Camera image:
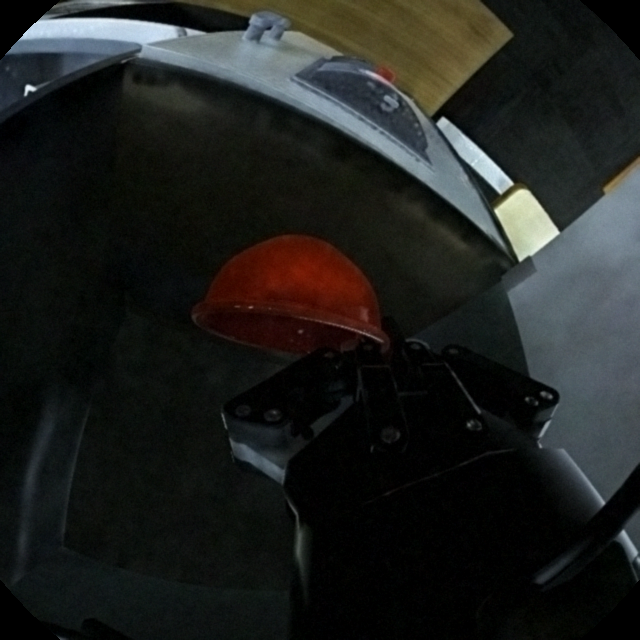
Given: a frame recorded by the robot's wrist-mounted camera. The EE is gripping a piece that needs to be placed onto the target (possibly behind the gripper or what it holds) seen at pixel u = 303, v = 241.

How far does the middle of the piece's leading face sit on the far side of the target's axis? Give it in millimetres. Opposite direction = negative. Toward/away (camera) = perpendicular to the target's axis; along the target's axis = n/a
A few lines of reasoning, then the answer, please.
Leading end at (302, 255), target at (303, 241)
Gap along the axis ≈ 14.7 mm
Pushed straight on, it lands at (306, 239)
Its miss has a component of 2.4 px toward the camera
Scale that way ≈ 1.14 px/mm
Offset = 2.4 / 1.14 = 2.1 mm
Answer: -2.1
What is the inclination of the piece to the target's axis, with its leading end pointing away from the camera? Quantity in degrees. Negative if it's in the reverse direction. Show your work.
If it were straight, the piece would be seen about 45° from end-on
It's seen about 62° from end-on
Its tail end leans 62 - 45 = 17° away from the camera, so its leading end points toward the camera
Answer: -17
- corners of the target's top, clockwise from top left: (125, 59), (519, 269), (393, 347), (117, 241)
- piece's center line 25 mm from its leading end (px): (296, 292)
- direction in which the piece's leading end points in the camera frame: [0.13, -0.96, 0.26]
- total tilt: 18 degrees
